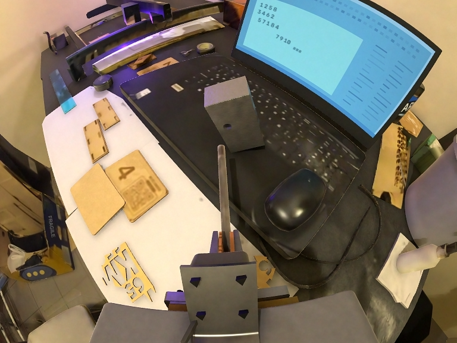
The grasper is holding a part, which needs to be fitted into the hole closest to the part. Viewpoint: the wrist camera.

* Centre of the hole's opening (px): (227, 126)
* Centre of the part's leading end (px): (221, 146)
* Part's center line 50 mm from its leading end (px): (223, 186)
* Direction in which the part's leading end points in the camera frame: [-0.06, -0.83, 0.55]
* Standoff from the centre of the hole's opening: 31.0 mm
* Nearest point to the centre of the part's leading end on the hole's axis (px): (229, 147)
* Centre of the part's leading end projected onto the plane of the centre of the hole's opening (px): (219, 125)

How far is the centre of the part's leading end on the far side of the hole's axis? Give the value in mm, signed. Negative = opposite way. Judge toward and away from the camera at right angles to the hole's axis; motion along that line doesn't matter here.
-2.6

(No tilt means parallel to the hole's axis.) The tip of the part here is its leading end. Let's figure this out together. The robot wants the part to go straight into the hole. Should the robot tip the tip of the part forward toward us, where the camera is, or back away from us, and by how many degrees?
Forward toward us, 5.4 degrees.
